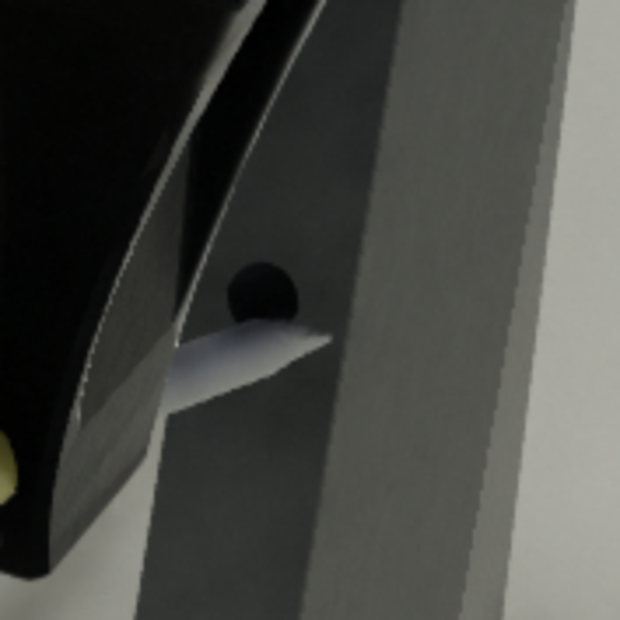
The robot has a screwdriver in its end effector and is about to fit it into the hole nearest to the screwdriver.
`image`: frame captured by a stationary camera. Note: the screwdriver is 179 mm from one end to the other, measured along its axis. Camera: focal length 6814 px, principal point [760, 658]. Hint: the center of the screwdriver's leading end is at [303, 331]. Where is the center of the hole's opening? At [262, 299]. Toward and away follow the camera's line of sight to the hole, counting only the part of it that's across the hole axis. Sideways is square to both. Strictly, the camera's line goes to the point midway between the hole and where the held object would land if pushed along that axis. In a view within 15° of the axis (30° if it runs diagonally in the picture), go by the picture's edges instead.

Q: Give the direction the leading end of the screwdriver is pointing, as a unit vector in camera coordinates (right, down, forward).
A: [0.25, -0.16, 0.95]
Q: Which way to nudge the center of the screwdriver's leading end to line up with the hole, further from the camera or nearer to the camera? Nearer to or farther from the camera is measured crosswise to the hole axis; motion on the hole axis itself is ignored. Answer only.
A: Further
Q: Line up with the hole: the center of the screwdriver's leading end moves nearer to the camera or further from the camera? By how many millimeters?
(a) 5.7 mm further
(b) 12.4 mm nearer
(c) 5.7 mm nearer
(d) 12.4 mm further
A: a
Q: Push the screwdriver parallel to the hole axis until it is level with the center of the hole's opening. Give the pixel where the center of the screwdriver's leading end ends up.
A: [335, 317]
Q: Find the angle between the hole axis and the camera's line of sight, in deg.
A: 20.9
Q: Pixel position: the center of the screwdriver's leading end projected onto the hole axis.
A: [229, 312]
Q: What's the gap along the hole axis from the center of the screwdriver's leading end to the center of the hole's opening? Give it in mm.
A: 8.8 mm
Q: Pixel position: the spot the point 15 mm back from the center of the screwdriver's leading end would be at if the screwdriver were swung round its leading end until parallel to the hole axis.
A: [246, 355]
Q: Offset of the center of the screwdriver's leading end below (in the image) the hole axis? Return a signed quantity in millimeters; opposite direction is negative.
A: 4.0
